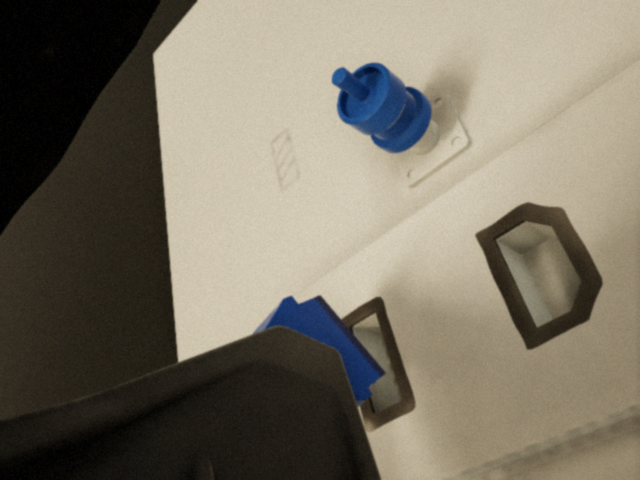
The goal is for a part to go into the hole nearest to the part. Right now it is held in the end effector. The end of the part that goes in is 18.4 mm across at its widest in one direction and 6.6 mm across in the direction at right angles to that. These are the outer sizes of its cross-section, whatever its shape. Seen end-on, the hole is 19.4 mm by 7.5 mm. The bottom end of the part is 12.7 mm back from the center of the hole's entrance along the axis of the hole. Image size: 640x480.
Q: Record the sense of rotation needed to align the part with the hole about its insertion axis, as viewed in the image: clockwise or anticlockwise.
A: clockwise

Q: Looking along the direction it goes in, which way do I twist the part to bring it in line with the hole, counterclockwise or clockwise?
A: Twist it 11° clockwise.

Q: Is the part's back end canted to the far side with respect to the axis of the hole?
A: no

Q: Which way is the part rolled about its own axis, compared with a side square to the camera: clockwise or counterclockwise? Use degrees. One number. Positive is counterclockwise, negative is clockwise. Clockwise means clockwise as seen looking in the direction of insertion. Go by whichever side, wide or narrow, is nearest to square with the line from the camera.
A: 11

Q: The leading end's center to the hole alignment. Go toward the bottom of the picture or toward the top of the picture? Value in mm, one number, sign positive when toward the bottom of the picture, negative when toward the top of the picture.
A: 1.7

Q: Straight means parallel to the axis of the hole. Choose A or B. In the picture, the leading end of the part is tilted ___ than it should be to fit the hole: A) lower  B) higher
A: B

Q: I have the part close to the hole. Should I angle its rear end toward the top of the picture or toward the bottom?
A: Top

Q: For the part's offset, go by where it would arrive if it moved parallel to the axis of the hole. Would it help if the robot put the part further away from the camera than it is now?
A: Yes

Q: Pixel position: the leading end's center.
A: (341, 343)

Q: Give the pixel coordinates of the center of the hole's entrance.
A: (373, 361)

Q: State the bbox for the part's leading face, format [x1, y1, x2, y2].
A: [300, 294, 386, 393]

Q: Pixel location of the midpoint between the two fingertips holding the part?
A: (282, 362)

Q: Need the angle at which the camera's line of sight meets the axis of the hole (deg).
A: 39°

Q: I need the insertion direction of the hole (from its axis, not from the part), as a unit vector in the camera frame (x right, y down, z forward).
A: [0.68, 0.29, 0.68]

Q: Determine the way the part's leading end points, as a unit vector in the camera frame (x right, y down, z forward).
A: [0.51, -0.13, 0.85]

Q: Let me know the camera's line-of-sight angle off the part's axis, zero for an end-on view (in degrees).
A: 34°

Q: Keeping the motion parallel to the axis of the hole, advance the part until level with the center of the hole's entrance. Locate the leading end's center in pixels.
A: (383, 354)

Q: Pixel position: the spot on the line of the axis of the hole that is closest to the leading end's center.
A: (331, 351)
